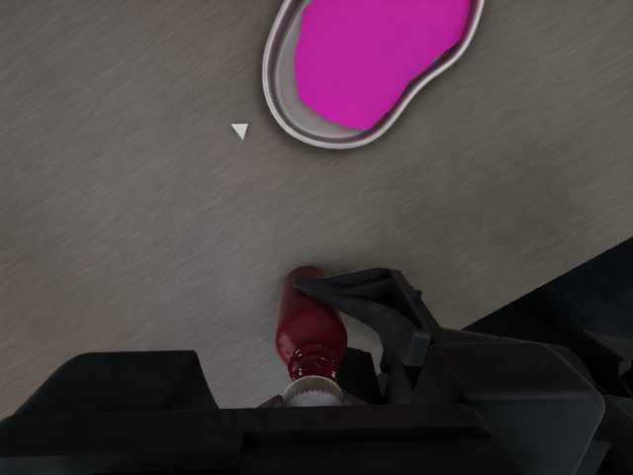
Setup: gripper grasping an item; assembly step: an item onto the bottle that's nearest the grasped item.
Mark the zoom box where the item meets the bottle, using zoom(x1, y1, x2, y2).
zoom(250, 320, 400, 470)
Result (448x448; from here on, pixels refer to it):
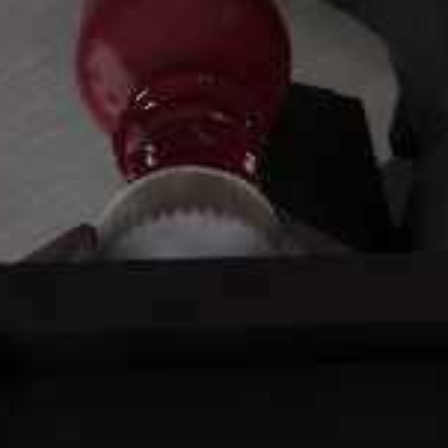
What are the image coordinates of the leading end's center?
(188, 244)
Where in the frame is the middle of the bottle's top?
(195, 209)
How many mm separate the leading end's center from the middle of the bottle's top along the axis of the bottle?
25 mm
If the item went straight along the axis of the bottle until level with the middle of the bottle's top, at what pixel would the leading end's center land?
(181, 141)
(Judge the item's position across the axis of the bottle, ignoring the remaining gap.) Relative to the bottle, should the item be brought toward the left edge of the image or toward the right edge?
It should be brought toward the right edge.
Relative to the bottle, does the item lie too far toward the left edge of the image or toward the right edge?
It lies too far toward the left edge.
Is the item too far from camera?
No
